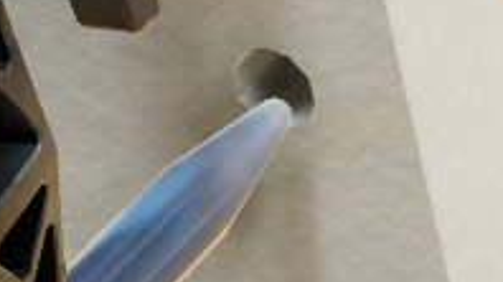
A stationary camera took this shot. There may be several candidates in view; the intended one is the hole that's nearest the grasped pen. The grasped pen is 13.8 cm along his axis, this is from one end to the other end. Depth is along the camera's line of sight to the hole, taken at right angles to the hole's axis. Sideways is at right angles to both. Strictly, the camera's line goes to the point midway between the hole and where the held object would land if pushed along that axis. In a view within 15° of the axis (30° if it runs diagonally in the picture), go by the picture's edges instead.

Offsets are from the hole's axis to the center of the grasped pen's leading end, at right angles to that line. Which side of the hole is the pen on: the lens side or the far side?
the lens side
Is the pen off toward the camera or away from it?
toward
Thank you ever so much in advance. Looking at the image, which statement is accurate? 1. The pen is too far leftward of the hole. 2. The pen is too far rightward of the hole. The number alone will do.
2
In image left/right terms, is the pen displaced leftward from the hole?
No
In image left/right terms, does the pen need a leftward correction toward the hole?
Yes
